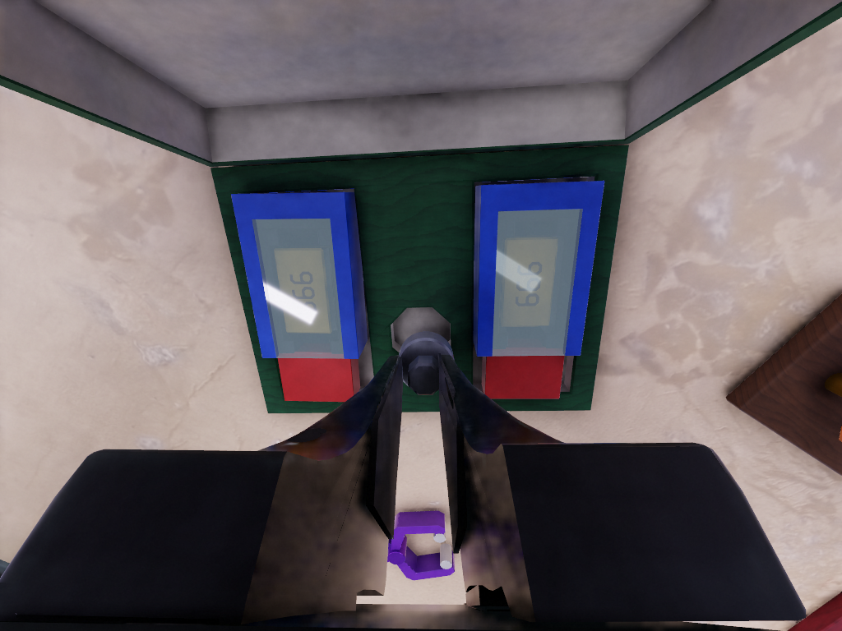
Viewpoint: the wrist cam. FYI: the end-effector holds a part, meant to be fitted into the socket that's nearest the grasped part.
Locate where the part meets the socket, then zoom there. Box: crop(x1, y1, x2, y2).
crop(350, 260, 520, 430)
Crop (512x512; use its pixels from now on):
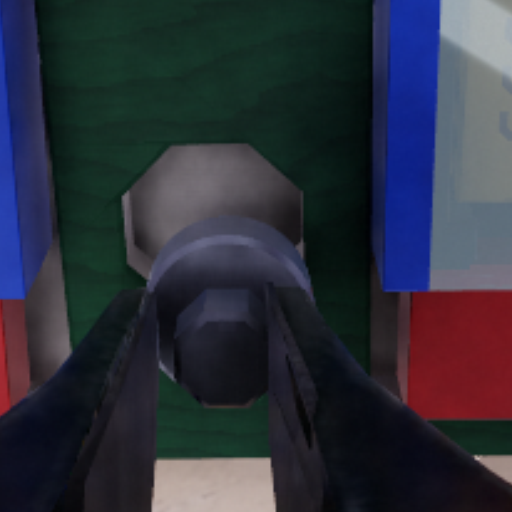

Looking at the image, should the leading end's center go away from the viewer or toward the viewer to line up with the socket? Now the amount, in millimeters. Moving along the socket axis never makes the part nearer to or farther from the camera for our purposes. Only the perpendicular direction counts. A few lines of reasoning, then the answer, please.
Leading end at [229, 292], socket at [212, 231]
Gap along the axis ≈ 5.0 mm
Pushed straight in, it lands at [230, 278]
Its miss has a component of 45.1 px away from the viewer
Scale that way ≈ 5.57 px/mm
Offset = 45.1 / 5.57 = 8.1 mm
Answer: Toward, 8.1 mm

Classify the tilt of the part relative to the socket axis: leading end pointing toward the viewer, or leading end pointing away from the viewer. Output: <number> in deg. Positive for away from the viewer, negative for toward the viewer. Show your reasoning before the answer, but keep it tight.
If it were straight, the part would be seen about 27° from end-on
It's seen about 20° from end-on
Its back end leans 27 - 20 = 7° toward the viewer, so its leading end points away from the viewer
Answer: 7

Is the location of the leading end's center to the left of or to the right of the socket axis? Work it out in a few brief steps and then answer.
Leading end at [229, 292], socket at [212, 231]
Gap along the axis ≈ 5.0 mm
Pushed straight in, it lands at [230, 278]
Its miss has a component of 22.0 px to the right
Scale that way ≈ 6.14 px/mm
Offset = 22.0 / 6.14 = 3.6 mm
Answer: Right
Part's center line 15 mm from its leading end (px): [227, 327]
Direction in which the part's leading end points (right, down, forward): [0.03, -0.22, 0.97]
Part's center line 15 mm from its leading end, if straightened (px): [225, 338]
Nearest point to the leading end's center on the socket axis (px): [211, 243]
